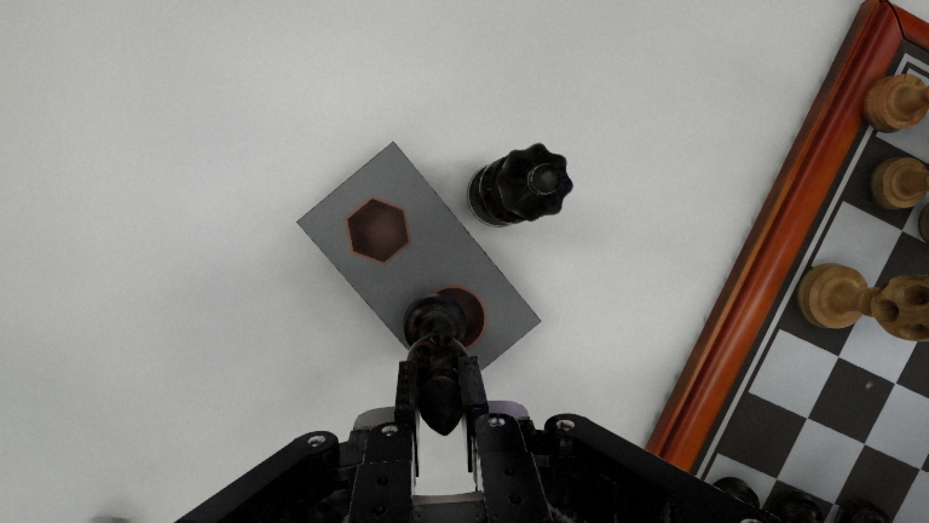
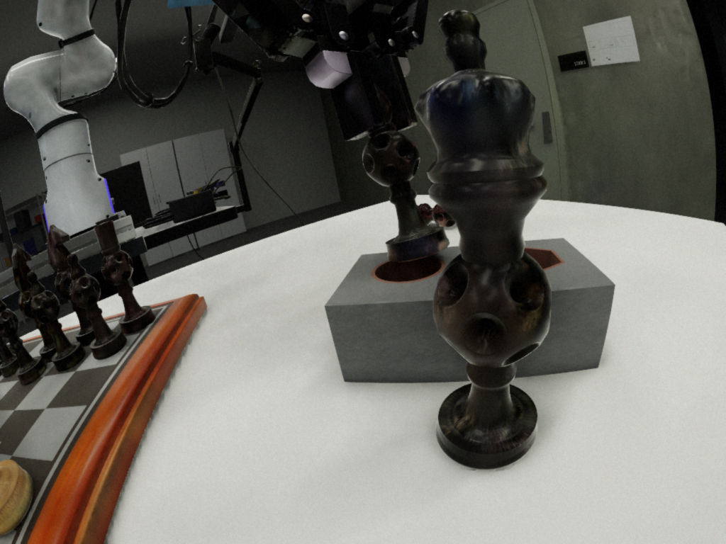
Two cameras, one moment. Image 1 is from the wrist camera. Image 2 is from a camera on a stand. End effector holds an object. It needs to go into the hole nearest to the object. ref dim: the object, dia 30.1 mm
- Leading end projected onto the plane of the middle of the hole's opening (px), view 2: (420, 261)
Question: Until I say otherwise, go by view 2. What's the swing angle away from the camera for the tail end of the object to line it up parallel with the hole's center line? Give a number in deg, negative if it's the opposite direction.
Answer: -8
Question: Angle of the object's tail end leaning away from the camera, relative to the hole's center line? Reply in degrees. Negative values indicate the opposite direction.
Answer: 8
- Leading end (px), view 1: (434, 322)
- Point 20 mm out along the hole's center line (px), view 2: (402, 225)
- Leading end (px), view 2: (419, 252)
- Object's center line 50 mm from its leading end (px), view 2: (389, 150)
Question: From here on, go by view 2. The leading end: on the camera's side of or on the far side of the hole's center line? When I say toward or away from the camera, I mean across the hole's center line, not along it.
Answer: Far side
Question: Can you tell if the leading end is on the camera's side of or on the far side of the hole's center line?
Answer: Far side
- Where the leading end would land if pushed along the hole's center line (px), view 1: (434, 320)
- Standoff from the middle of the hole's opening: 0.004 m
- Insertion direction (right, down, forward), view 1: [-0.06, -0.08, 0.99]
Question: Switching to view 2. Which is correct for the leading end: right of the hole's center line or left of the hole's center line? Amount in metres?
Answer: Right, 0.006 m
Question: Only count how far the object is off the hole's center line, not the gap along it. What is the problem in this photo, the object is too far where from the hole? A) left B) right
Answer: B
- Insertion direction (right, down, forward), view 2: [0.17, 0.92, 0.34]
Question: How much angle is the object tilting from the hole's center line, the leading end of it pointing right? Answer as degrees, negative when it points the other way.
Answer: 8
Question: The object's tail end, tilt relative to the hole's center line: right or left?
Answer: Left
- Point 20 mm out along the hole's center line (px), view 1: (454, 327)
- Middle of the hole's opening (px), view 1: (452, 319)
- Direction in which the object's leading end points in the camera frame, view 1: [-0.07, -0.27, 0.96]
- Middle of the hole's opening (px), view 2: (408, 267)
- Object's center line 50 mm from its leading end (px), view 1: (436, 373)
